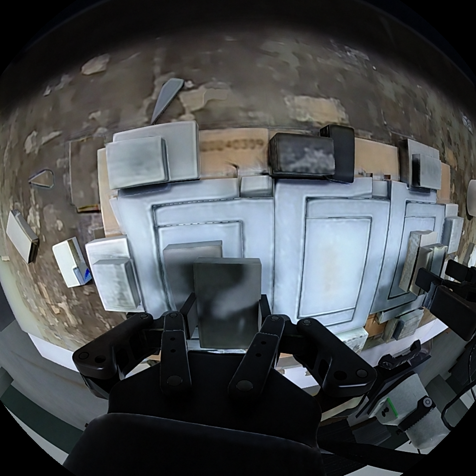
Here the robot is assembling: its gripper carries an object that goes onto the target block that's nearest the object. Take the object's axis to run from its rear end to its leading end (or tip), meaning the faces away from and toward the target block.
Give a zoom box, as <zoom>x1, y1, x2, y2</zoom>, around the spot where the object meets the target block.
<zoom>120, 190, 310, 380</zoom>
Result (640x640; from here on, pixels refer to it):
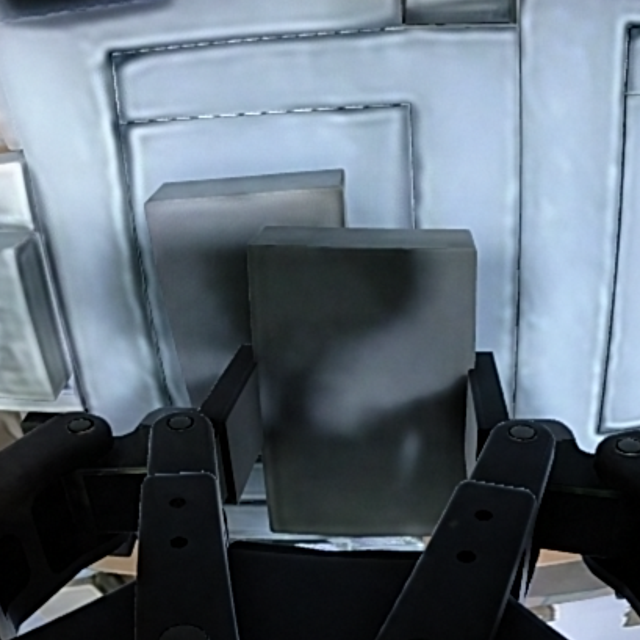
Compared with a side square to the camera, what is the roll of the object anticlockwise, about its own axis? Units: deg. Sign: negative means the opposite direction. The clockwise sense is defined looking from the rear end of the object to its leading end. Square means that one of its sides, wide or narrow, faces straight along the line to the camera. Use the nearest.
9
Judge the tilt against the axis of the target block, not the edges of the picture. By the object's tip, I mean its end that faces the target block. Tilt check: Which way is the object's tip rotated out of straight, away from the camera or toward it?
The tip is rotated 6° away from the camera.
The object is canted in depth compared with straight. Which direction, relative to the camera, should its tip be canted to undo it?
Toward the camera
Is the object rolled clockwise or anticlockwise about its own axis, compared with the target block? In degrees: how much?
Clockwise, 3°
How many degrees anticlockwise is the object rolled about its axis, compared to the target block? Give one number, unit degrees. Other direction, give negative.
-3
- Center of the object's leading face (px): (369, 375)
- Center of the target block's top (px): (259, 339)
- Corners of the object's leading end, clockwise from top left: (262, 224), (473, 226), (462, 498), (282, 493)
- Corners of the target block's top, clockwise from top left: (141, 198), (343, 186), (366, 453), (196, 456)
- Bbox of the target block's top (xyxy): [141, 186, 366, 456]
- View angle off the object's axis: 27°
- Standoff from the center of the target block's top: 12 mm
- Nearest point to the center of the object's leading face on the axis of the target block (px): (253, 362)
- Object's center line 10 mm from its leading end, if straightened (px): (369, 398)
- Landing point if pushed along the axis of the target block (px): (368, 351)
